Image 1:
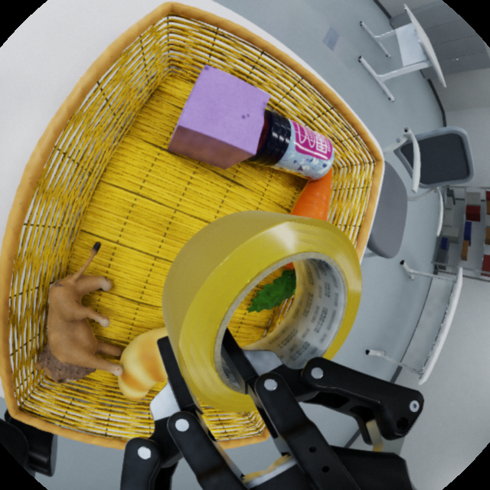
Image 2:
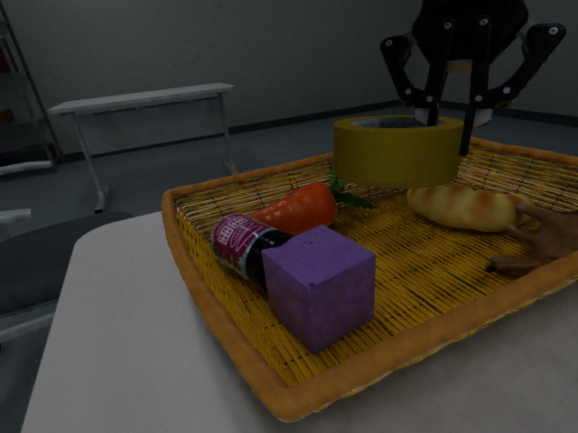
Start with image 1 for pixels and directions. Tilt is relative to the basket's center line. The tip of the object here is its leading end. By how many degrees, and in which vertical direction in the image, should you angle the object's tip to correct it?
5° down
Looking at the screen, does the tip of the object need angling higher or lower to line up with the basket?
Lower
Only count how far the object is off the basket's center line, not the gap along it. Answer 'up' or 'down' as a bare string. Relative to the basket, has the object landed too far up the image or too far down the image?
down
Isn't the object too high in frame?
No
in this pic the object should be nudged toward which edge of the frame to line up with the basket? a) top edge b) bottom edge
a
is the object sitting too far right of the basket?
yes
